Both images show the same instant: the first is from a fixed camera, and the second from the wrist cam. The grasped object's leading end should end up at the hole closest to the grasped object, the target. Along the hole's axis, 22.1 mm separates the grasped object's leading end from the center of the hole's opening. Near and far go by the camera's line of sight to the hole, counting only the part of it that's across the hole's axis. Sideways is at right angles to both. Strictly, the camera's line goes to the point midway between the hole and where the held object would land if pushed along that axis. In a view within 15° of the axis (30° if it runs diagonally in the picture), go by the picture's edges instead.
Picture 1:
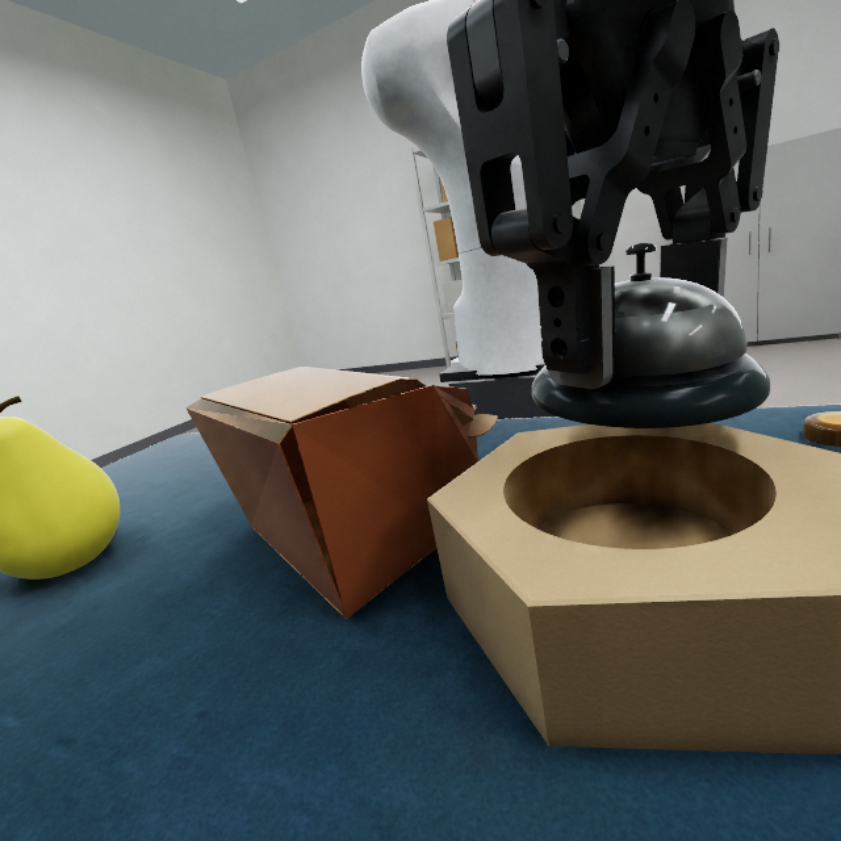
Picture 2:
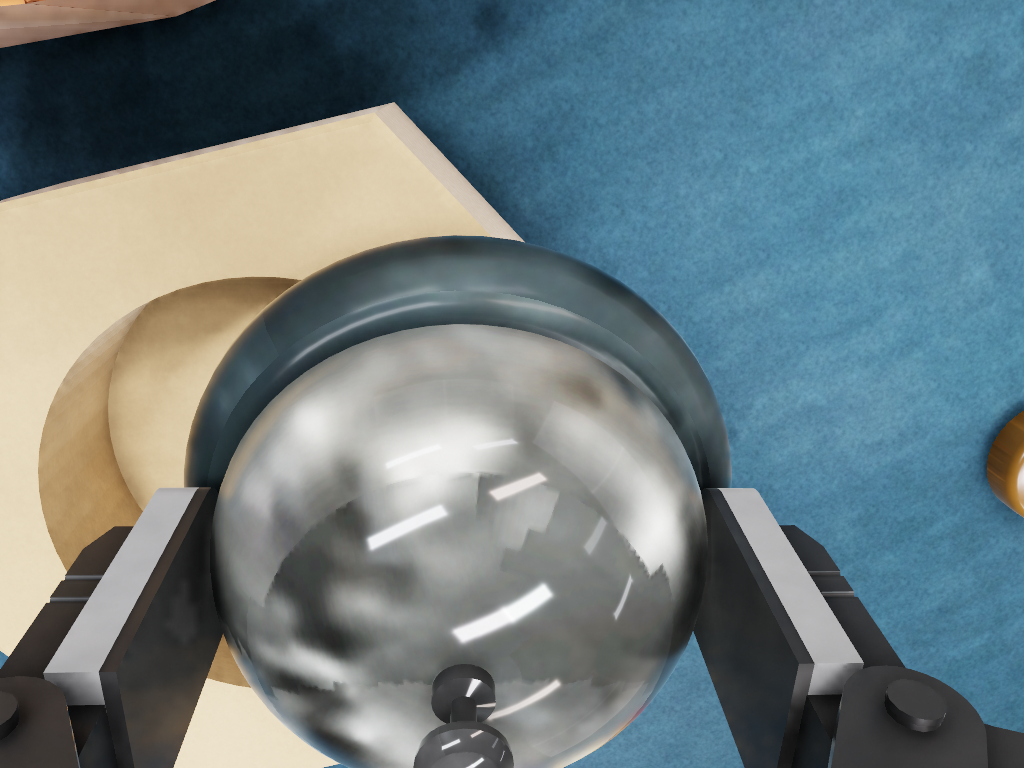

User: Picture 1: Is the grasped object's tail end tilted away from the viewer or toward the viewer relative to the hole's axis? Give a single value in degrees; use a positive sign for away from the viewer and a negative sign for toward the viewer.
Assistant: -2
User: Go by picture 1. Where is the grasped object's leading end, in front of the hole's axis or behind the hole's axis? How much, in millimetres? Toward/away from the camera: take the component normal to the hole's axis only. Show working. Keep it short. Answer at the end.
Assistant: Picture 1: leading end at [639, 388], hole at [624, 479]
Picture 2: leading end at [462, 494], hole at [278, 502]
Let g be the gap along the axis, d the offset away from picture 1's camera, and s the offset to the right in picture 1
s ≈ 6.8 mm
In picture 1 it looks 35.2 mm out along the axis: 0.9 g + 0.44 d - 0.01 s = 35.2
In picture 2 it looks -10.6 mm out along the axis: 0.5 g - 0.72 d + 0.49 s = -10.6
Solving: g = 22.2 mm, d = 34.8 mm
Final answer: 34.8 mm behind
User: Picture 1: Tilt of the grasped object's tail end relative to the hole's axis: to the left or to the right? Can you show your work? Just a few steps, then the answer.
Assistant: Leading end at [639, 388]
50 mm back along its center line: [640, 253]
If it were straight, that would be at [631, 254]
The difference has a component of 8.9 px to the right
At about 3.14 px/mm, that's 8.9 / 3.14 = 2.8 mm
Its tail end leans asin(2.8 / 50) = 3° that way, so its leading end points to the left
Final answer: Right
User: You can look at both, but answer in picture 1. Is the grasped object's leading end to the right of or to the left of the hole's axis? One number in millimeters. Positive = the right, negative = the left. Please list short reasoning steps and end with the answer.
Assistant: Leading end at [639, 388], hole at [624, 479]
Gap along the axis ≈ 22.1 mm
Pushed straight in, it lands at [642, 441]
Its miss has a component of 20.0 px to the right
Scale that way ≈ 2.94 px/mm
Offset = 20.0 / 2.94 = 6.8 mm
Final answer: 6.8
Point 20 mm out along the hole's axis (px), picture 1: [620, 425]
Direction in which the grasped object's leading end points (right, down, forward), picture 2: [-0.06, -0.41, 0.91]
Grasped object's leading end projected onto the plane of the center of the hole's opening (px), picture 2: [462, 437]
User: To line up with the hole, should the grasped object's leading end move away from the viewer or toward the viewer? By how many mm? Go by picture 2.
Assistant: 19.9 mm away
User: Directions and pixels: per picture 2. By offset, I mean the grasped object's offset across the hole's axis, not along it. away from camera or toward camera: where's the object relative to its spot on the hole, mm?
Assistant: toward camera, 19.9 mm
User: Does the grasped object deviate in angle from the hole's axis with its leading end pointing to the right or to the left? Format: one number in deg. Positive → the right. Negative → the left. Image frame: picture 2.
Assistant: -1
